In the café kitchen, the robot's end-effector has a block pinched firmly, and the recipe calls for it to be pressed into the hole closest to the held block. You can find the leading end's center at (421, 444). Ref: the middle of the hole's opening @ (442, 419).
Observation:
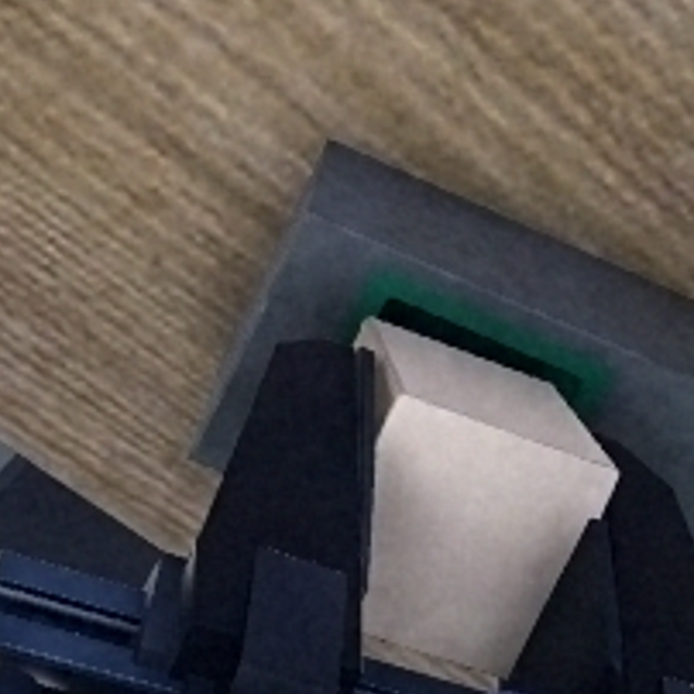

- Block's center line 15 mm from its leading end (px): (441, 490)
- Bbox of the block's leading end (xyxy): [282, 314, 556, 569]
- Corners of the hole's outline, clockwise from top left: (386, 294), (587, 379), (493, 535), (300, 457)
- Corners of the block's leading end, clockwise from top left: (365, 314), (556, 384), (475, 569), (282, 506)
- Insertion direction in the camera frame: [0.01, -0.35, 0.94]
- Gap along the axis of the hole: 6 mm
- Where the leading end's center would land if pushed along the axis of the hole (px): (423, 419)
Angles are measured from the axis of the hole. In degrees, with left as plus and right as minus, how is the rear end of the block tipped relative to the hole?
-11.7°
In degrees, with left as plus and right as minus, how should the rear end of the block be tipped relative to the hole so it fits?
+11.7°
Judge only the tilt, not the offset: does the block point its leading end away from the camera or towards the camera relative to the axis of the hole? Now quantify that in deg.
14.1 deg away
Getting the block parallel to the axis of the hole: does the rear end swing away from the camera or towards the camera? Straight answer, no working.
Away
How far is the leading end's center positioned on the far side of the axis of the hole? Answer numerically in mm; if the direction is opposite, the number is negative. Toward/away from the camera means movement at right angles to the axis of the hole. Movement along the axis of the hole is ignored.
0
